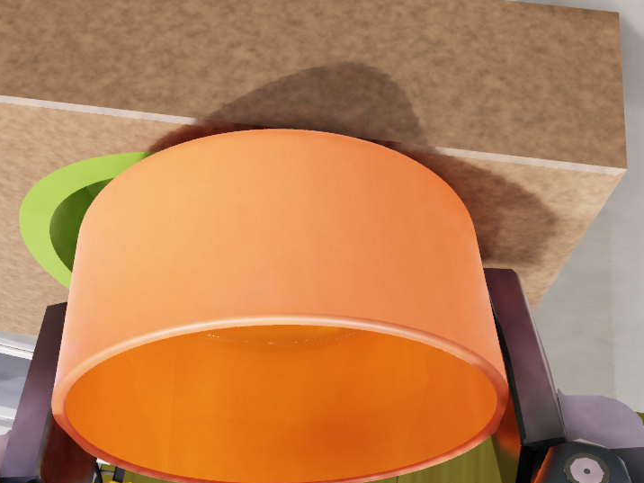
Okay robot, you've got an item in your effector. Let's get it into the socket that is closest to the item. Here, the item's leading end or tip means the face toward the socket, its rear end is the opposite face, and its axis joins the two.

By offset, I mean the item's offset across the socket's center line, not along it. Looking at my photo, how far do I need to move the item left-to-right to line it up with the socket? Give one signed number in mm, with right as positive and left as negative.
-9.3 mm
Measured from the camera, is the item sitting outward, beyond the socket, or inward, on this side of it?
Inward
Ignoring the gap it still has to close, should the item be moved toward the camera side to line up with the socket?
No
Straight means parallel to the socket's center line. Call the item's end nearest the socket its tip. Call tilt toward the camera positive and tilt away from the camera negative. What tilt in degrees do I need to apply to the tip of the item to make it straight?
+6°
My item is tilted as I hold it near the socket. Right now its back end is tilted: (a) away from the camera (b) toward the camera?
b
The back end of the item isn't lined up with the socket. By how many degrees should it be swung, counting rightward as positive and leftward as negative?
-8°
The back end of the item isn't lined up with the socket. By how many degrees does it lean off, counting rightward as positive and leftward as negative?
+8°
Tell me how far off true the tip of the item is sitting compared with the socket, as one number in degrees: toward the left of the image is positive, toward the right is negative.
8°
